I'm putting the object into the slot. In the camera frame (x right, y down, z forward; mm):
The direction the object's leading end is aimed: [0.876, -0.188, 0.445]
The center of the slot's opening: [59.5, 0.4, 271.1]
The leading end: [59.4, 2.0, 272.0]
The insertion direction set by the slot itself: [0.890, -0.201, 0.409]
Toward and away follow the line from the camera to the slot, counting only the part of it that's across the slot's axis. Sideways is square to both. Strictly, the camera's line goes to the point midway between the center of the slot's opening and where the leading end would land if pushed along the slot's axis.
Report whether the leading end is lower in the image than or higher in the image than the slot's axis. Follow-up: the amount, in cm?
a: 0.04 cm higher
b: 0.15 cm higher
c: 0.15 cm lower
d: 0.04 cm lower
c
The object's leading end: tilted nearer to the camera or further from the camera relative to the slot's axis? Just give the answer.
further
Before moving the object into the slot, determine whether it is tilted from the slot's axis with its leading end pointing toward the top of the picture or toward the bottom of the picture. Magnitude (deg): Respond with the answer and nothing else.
0 degrees
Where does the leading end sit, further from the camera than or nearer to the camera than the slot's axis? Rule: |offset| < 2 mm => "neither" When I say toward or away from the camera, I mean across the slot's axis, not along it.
neither
